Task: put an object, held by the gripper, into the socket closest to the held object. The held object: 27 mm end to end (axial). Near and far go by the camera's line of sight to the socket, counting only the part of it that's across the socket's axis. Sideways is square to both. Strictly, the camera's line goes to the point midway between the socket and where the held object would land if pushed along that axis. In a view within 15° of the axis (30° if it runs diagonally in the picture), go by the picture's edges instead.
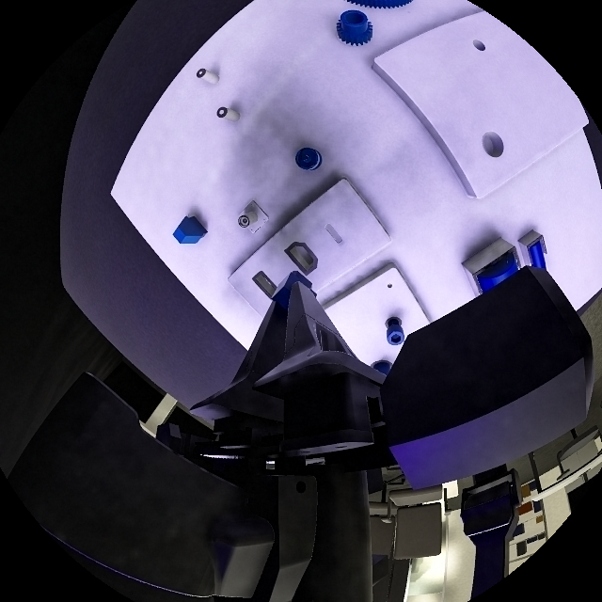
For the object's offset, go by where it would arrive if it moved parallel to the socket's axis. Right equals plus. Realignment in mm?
-6.7 mm

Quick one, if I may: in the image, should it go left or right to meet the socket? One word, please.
left

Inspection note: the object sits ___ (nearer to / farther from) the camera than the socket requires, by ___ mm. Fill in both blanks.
Farther from, 8.6 mm

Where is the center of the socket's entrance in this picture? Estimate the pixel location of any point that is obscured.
(302, 257)

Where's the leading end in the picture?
(301, 280)

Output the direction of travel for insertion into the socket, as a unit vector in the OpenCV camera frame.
[0.22, -0.50, 0.84]

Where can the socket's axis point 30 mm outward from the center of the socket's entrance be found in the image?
(291, 274)

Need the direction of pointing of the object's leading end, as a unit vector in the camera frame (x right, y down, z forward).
[0.19, -0.56, 0.81]

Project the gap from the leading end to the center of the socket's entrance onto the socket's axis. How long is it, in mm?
14.7 mm

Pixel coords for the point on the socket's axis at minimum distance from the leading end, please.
(297, 265)

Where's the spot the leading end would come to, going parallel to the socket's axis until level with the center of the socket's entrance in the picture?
(305, 271)
